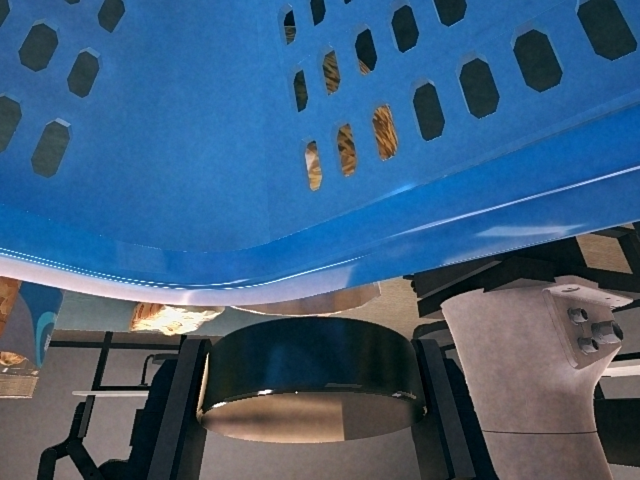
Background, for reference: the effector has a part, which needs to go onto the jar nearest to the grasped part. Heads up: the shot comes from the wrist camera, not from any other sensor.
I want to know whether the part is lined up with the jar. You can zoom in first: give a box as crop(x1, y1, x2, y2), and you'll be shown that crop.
crop(150, 160, 470, 480)
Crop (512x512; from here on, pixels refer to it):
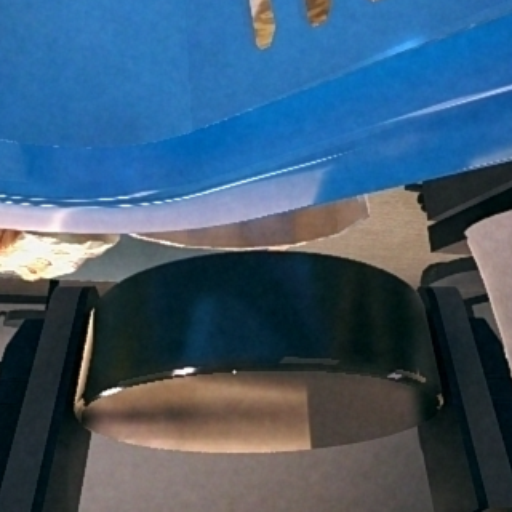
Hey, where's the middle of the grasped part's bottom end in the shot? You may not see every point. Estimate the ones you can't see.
(259, 322)
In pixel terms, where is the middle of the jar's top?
(237, 218)
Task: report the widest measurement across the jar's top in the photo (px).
268 px
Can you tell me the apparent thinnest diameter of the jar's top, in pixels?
80 px
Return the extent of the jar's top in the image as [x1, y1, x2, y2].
[101, 169, 369, 249]
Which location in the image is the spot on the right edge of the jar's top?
(367, 217)
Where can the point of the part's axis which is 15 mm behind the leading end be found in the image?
(260, 405)
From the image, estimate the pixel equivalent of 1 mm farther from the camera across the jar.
1.3
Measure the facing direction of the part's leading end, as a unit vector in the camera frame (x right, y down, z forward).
[-0.03, -0.77, 0.64]
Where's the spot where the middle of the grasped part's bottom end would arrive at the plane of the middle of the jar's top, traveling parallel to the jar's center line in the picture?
(258, 217)
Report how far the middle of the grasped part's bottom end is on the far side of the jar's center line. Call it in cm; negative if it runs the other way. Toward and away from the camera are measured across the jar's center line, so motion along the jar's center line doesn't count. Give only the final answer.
-0.05
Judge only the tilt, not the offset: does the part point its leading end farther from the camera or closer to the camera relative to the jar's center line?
farther
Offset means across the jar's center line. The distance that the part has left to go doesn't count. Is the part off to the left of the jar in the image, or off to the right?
It's off to the right.
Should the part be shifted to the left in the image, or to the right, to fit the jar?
It should be shifted to the left.
